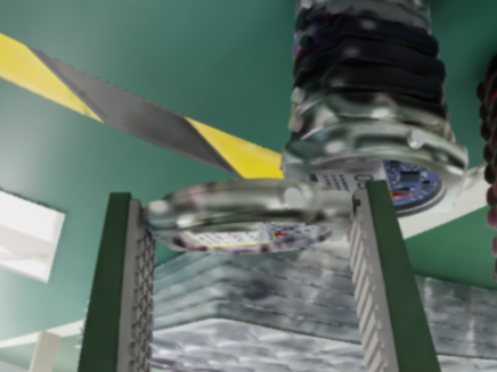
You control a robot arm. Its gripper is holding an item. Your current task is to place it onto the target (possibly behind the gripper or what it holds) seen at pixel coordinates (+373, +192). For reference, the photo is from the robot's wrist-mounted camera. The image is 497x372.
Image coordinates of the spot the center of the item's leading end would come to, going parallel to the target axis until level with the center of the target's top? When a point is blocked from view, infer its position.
[256, 166]

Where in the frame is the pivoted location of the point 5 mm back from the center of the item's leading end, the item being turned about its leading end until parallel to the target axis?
[247, 220]

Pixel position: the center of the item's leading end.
[250, 201]

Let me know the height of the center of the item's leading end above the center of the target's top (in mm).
9.4 mm

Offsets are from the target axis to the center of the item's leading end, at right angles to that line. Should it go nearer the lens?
No

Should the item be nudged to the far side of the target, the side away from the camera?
Yes

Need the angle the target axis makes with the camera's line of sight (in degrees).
66 degrees

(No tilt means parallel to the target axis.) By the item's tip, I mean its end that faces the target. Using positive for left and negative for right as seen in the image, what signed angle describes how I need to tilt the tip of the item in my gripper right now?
-11°

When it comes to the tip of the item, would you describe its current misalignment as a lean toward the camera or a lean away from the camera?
Toward

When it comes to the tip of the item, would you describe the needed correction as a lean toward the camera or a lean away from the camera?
Away
